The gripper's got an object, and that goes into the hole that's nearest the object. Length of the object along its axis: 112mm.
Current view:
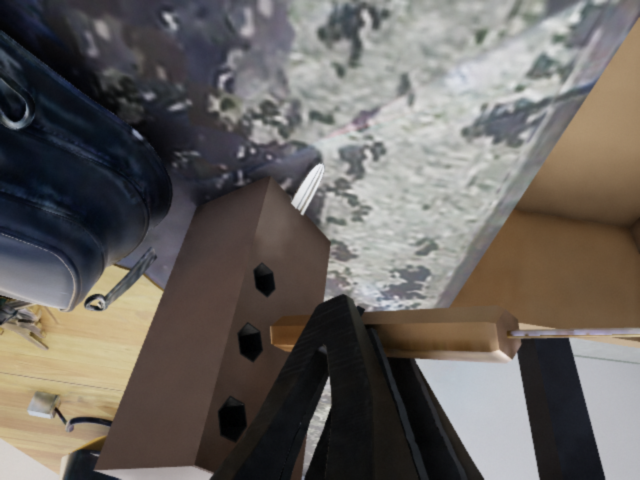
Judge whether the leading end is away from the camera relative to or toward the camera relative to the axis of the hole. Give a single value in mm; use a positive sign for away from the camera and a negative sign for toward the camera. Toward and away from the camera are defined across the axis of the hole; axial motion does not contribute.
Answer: 5
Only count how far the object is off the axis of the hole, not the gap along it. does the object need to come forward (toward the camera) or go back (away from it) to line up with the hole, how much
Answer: forward, 5 mm
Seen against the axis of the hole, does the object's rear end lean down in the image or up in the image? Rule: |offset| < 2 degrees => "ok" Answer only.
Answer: down
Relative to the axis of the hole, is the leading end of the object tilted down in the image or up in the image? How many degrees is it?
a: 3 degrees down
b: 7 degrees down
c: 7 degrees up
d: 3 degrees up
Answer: c
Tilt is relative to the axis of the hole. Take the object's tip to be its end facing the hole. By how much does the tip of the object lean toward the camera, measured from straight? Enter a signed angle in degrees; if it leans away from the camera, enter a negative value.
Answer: -21°
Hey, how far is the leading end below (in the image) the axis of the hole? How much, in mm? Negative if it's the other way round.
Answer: -1
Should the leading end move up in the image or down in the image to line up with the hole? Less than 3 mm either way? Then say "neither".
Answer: neither
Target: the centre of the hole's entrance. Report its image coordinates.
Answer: (250, 342)
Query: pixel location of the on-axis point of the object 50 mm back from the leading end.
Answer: (397, 333)
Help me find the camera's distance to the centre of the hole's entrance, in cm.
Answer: 15.2 cm
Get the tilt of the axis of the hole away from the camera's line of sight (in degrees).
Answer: 50 degrees
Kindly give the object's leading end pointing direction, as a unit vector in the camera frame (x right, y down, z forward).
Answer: [-0.62, 0.16, 0.77]
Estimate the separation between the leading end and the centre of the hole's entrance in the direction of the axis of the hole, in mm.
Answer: 9 mm
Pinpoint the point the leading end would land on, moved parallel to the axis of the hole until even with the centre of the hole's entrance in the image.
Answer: (259, 338)
